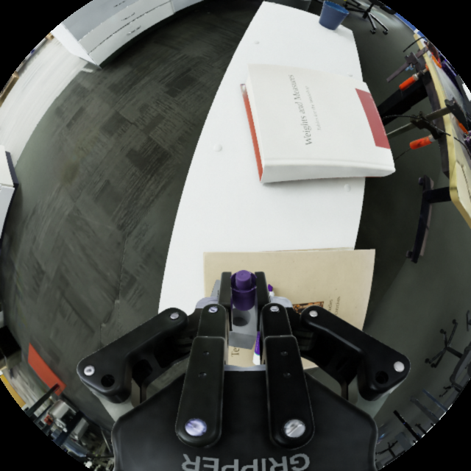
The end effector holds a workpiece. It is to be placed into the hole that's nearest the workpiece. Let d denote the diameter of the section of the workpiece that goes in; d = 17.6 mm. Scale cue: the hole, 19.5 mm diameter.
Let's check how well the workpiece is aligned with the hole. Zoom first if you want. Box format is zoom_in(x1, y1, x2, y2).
zoom_in(170, 230, 290, 350)
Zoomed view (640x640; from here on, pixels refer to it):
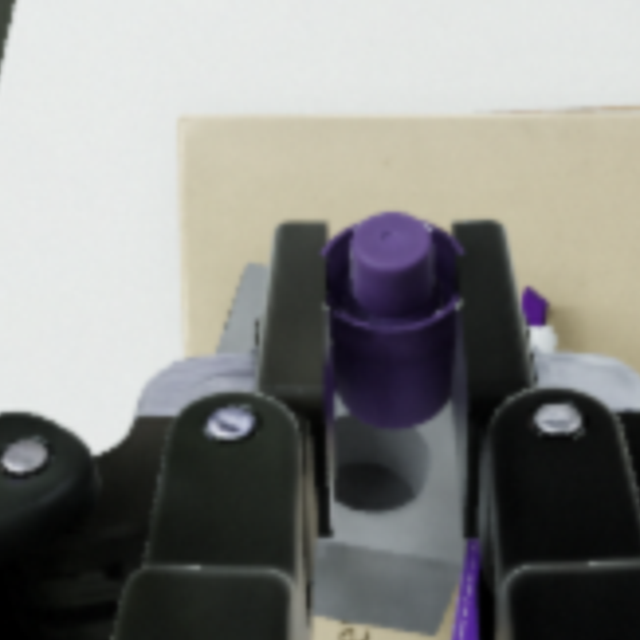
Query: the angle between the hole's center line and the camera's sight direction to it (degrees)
31
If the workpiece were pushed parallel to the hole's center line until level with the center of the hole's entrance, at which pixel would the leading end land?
[375, 489]
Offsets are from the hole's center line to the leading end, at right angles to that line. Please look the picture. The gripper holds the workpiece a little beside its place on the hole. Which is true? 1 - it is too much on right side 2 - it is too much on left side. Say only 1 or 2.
1
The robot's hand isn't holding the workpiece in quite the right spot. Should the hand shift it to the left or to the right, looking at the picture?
It should shift it to the left.
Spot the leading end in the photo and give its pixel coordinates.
[395, 381]
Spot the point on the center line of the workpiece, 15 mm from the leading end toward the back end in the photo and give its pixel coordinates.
[393, 313]
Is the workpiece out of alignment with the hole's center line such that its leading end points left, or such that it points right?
Right
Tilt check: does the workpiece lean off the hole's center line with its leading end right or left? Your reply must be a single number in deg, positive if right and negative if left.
6
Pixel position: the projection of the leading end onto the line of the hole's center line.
[389, 348]
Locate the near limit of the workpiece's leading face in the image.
[386, 430]
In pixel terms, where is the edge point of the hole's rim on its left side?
[311, 449]
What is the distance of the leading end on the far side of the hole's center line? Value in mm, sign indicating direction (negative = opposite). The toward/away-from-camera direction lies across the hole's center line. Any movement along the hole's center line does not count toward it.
-5
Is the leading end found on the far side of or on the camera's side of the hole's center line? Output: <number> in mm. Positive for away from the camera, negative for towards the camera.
-5
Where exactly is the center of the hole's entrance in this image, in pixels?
[371, 460]
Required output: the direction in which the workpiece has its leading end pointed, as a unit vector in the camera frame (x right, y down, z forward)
[0.04, 0.81, 0.58]
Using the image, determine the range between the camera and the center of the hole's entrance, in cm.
16.7 cm
